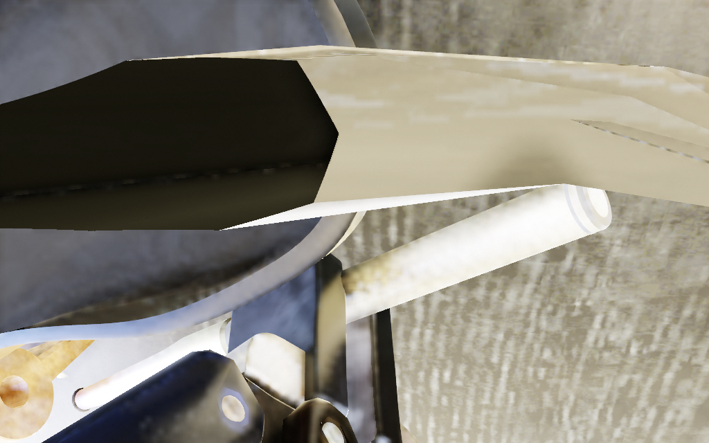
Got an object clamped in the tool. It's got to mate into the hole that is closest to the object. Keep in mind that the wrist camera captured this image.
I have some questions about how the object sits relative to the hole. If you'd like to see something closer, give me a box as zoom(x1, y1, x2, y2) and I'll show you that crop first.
zoom(0, 173, 270, 443)
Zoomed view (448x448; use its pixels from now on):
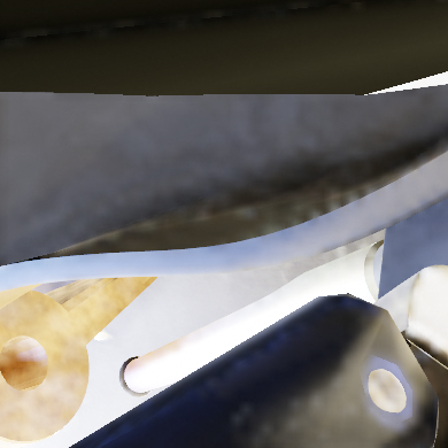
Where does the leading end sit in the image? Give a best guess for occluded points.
[136, 377]
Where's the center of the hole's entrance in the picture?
[24, 363]
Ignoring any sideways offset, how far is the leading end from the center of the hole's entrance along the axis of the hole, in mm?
10.0 mm
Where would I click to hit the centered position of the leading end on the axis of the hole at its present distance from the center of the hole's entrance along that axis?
[67, 348]
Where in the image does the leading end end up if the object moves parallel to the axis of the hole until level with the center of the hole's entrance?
[93, 391]
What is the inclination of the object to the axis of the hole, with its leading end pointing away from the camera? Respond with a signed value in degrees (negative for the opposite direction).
7
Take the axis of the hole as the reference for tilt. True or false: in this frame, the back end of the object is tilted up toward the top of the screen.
True
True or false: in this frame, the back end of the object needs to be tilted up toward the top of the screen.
False
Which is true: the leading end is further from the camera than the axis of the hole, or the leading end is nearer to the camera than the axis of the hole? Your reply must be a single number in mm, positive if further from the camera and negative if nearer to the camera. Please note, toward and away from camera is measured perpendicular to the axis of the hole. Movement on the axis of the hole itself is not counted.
10.1
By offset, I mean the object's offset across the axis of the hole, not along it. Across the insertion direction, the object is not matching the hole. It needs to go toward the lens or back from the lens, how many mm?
Toward the lens, 10.1 mm.
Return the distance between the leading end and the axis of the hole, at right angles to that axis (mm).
12.5 mm
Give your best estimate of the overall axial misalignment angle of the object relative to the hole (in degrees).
8°
